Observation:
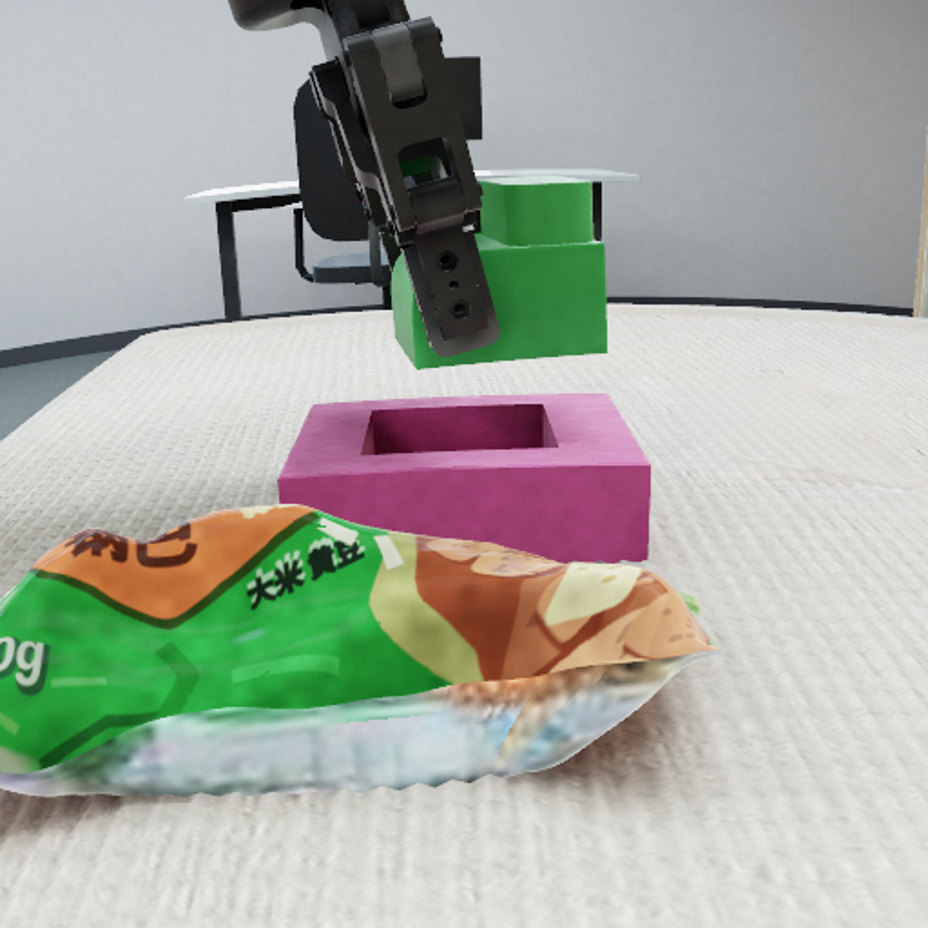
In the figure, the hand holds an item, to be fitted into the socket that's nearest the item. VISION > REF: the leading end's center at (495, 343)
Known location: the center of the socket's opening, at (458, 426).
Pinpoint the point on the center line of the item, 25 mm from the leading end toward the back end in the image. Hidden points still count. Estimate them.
(491, 274)

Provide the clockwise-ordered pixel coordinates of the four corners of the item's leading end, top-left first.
(394, 338), (561, 323), (608, 353), (416, 370)

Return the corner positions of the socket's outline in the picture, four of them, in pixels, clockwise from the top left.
(371, 410), (543, 403), (559, 448), (360, 455)

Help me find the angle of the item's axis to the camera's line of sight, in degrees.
79°

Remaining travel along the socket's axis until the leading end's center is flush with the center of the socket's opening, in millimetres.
29.3 mm

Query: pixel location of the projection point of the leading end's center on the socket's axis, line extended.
(455, 346)

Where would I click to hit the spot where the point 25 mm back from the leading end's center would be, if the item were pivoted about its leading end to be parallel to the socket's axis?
(493, 274)

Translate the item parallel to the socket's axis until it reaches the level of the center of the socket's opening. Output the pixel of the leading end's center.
(496, 423)

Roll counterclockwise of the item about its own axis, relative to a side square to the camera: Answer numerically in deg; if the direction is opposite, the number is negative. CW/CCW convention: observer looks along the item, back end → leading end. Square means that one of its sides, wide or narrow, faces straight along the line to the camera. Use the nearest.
+10

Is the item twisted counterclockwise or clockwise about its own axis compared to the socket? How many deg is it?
counterclockwise, 8°

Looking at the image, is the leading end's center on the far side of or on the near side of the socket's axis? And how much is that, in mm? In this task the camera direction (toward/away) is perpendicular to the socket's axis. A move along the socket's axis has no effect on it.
Hard to tell from this view: somewhere between 3.0 mm to the near side and 9.0 mm to the far side. A closer look or another angle would help.

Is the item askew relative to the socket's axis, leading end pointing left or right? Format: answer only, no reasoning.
right
